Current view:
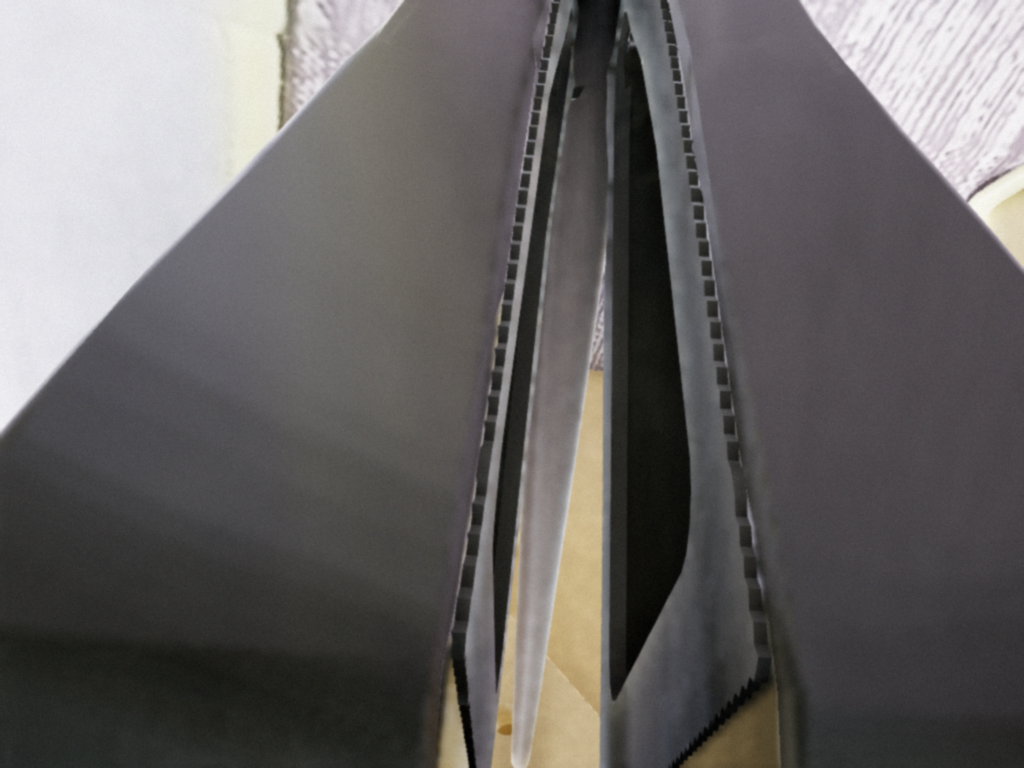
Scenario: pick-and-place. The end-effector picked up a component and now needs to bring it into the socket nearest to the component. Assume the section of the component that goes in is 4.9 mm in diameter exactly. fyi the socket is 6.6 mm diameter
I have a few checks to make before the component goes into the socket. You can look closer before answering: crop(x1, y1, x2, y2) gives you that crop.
crop(450, 668, 550, 768)
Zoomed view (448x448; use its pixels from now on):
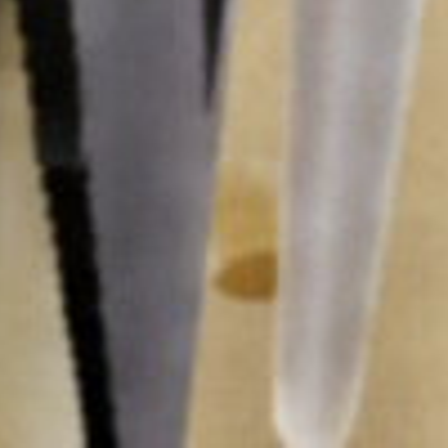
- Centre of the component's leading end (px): [314, 420]
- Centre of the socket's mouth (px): [257, 229]
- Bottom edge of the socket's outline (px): [257, 302]
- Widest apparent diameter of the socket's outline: 144 px
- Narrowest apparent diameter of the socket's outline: 138 px
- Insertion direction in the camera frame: [0.00, 0.37, 0.93]
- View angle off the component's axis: 19°
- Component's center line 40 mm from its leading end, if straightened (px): [315, 334]
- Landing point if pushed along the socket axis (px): [313, 433]

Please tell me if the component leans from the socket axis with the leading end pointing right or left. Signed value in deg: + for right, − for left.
-2

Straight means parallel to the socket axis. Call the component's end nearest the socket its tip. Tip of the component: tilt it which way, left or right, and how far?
2° to the right

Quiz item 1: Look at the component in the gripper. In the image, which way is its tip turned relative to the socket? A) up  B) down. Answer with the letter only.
B

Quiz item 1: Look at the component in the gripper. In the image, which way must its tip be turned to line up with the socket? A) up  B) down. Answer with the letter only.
A

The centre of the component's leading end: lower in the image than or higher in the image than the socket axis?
Lower

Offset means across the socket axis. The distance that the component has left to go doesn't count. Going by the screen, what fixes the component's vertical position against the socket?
Bring it higher

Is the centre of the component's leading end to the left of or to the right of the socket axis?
Right
